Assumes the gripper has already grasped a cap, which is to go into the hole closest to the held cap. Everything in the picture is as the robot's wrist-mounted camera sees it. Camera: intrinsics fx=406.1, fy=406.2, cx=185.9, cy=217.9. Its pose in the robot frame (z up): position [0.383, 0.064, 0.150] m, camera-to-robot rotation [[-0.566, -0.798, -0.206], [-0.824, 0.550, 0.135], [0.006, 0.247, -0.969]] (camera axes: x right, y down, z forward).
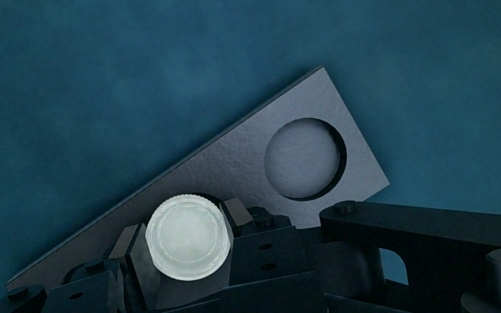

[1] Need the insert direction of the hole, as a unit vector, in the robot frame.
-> [0.00, 0.00, -1.00]

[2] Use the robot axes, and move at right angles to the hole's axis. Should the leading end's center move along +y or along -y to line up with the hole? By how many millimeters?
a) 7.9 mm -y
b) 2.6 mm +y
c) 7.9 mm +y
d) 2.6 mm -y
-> d

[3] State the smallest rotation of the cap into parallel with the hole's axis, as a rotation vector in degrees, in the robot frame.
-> [0, 0, 0]

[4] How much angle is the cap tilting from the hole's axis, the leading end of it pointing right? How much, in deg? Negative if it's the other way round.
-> -0.1

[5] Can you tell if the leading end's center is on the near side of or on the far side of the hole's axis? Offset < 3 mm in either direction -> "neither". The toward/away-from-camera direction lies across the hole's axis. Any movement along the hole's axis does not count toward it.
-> neither
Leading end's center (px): [187, 231]
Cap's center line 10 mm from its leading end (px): [187, 239]
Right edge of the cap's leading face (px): [226, 229]
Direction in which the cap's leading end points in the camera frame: [-0.01, -0.24, 0.97]
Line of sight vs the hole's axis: 16.3°
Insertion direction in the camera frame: [-0.01, -0.25, 0.97]
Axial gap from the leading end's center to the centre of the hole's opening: 0.7 mm
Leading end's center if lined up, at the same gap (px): [196, 232]
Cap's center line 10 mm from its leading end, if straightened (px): [187, 239]
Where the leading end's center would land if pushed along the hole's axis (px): [187, 231]
